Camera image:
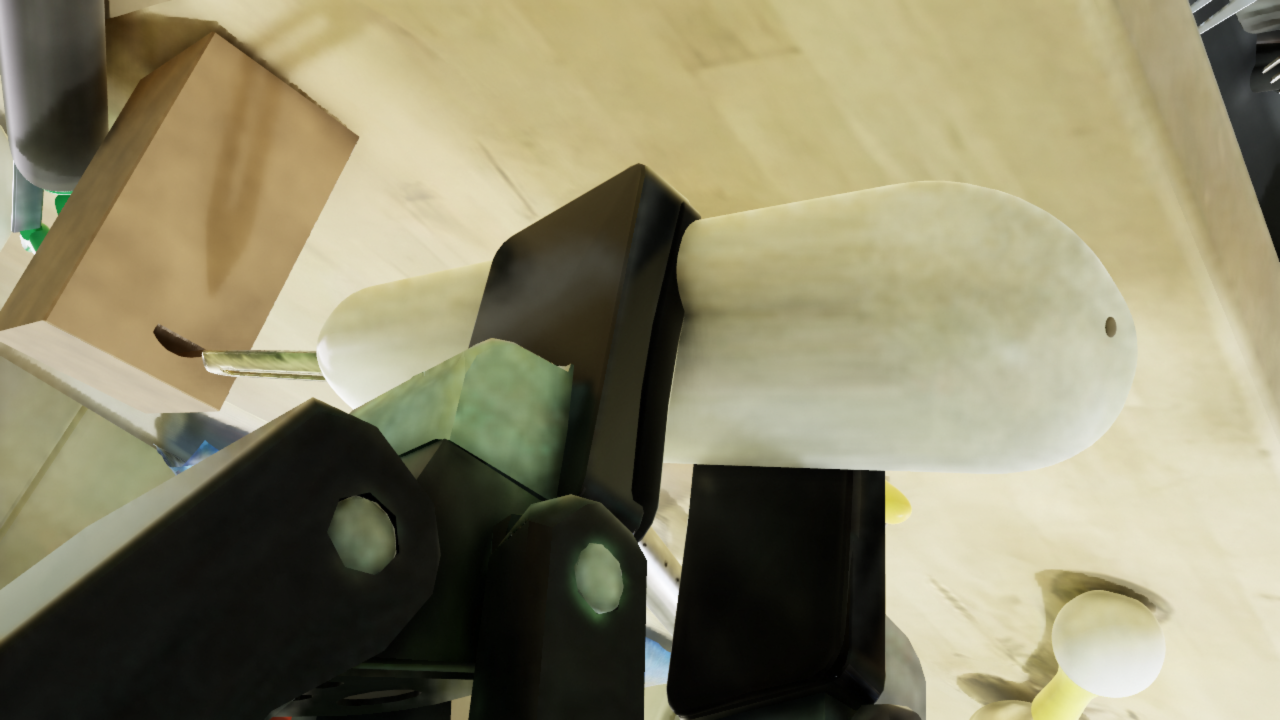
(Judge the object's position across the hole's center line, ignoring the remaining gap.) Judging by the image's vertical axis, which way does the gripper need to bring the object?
Up
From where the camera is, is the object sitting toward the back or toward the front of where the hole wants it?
back
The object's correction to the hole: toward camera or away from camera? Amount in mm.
Toward camera, 2 mm.
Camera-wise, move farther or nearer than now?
Nearer
